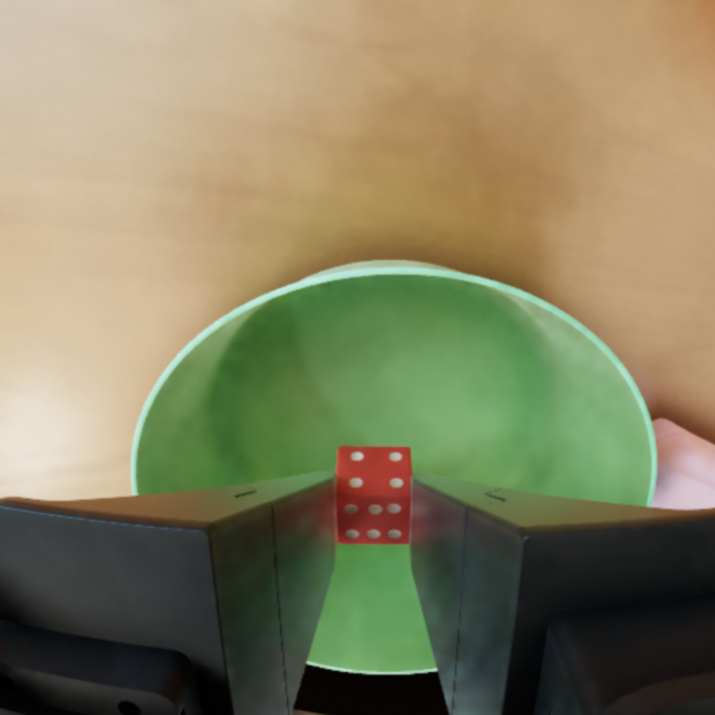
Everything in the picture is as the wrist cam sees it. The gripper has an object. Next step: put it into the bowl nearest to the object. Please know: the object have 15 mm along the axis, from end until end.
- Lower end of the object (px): [373, 470]
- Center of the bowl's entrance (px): [396, 520]
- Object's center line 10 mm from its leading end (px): [373, 504]
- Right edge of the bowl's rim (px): [647, 501]
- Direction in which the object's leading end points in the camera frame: [-0.02, -0.44, 0.90]
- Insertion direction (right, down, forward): [-0.03, -0.35, 0.93]
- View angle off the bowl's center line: 42.0 degrees
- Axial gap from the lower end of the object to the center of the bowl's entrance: 1.7 mm
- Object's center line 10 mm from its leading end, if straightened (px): [374, 501]
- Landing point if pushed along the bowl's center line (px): [373, 465]
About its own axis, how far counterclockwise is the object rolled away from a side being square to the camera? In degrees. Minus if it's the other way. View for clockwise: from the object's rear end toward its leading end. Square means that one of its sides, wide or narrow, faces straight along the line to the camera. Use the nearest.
0.6
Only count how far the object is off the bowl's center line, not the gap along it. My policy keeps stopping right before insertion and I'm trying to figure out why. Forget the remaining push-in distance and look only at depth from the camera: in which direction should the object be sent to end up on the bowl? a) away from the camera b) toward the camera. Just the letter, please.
a
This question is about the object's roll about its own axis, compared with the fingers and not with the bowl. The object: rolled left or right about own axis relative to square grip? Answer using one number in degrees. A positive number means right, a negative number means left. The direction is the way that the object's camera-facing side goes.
0.0
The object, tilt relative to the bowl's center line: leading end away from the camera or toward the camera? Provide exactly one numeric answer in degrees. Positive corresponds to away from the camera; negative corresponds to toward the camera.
-5.6
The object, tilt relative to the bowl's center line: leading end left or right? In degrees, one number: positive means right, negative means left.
0.9
